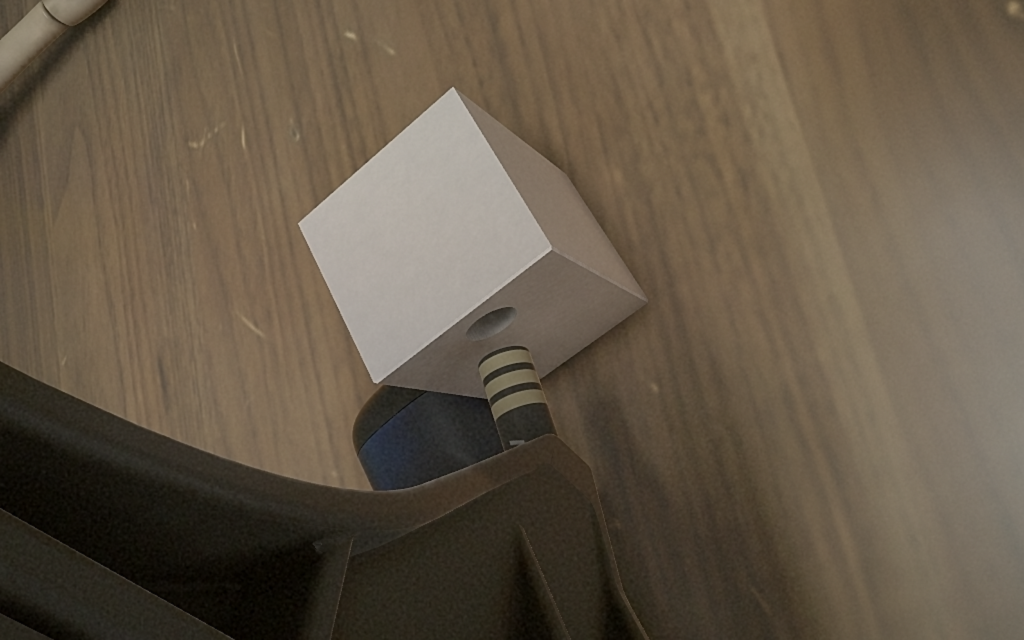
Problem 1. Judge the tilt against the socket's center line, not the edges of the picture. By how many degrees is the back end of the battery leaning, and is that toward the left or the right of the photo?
10°, toward the left.
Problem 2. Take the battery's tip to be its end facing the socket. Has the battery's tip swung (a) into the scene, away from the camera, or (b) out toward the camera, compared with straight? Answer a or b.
a
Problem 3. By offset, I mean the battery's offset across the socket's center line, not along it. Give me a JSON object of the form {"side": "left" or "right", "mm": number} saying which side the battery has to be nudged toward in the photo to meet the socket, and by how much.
{"side": "right", "mm": 1}
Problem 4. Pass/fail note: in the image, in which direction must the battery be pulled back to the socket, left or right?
Right
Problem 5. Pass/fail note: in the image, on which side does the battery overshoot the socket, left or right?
Left
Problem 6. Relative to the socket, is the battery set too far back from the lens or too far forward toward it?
Too far forward toward the lens, 3 mm.
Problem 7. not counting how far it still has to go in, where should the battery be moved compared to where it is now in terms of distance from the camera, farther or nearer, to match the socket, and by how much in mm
farther, 3 mm
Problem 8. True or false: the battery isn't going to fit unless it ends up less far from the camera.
False
